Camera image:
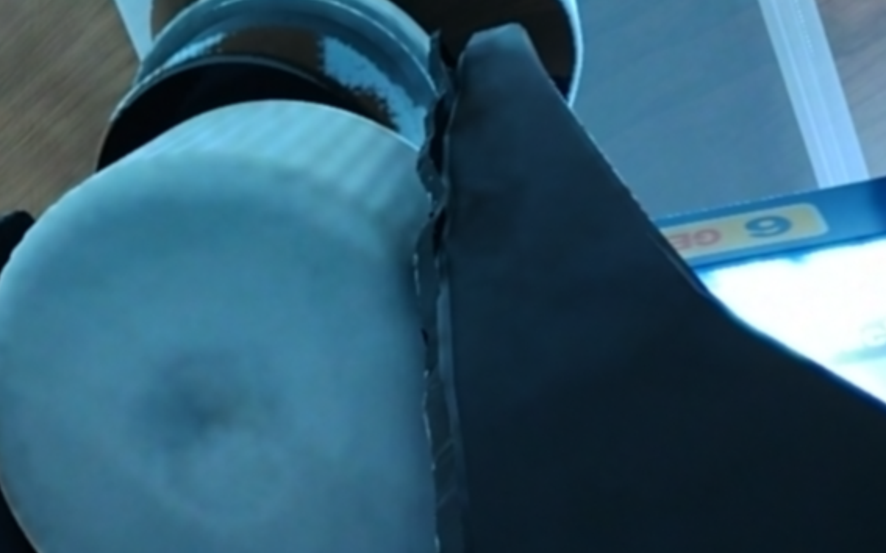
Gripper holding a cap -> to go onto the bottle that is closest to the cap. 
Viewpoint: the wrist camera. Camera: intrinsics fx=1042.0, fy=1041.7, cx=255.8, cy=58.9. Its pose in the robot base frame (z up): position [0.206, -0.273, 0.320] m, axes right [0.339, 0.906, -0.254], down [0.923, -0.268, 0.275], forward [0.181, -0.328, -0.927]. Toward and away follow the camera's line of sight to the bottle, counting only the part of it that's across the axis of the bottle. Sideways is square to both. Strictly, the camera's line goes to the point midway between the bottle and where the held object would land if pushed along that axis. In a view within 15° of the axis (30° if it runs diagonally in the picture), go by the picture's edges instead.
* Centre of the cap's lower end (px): (288, 322)
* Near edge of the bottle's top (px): (318, 75)
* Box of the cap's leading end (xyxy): [84, 100, 521, 535]
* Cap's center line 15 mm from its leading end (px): (215, 427)
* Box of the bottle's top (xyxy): [87, 54, 416, 368]
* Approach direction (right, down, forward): [0.25, -0.28, 0.93]
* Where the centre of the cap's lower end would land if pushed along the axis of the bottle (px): (310, 274)
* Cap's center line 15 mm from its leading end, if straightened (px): (226, 464)
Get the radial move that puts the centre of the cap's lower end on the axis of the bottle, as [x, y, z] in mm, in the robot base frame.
[-5.4, -3.2, 0.0]
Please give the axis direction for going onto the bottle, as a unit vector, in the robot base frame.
[0.00, 0.00, -1.00]
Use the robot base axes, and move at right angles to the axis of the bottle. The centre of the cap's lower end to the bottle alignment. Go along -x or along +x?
-x
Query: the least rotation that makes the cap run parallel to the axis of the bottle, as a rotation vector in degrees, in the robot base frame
[1, 8, 0]
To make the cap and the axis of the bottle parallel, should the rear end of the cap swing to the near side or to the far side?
Far side
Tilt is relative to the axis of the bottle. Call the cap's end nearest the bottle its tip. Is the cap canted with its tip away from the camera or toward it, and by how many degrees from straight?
Tip away from the camera, 6°
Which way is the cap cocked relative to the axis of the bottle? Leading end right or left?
Right
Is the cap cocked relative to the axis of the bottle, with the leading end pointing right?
Yes
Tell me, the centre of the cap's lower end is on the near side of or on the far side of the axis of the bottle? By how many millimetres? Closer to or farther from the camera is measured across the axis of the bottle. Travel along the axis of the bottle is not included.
Far side, 1.5 mm
